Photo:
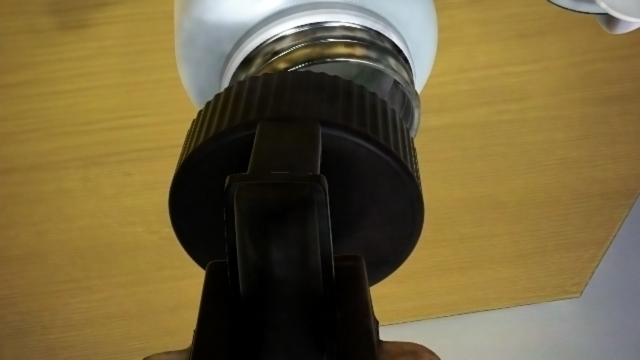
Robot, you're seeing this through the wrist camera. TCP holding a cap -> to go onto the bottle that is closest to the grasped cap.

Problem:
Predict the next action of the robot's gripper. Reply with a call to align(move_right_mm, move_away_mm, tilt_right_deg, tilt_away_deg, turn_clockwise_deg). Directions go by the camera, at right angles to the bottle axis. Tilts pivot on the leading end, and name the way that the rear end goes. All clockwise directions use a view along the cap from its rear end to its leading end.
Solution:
align(10.3, 2.1, 9, 9, 0)
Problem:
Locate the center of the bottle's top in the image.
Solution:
(328, 133)
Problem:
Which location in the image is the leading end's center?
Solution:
(300, 168)
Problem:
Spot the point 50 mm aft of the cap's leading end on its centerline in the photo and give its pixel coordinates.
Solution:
(290, 307)
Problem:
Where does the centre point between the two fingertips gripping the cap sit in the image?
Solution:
(286, 289)
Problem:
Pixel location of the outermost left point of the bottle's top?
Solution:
(234, 152)
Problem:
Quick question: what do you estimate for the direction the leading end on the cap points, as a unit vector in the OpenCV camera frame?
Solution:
[0.02, -0.66, 0.75]
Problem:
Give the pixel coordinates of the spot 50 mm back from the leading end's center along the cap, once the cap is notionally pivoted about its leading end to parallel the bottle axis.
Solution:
(326, 321)
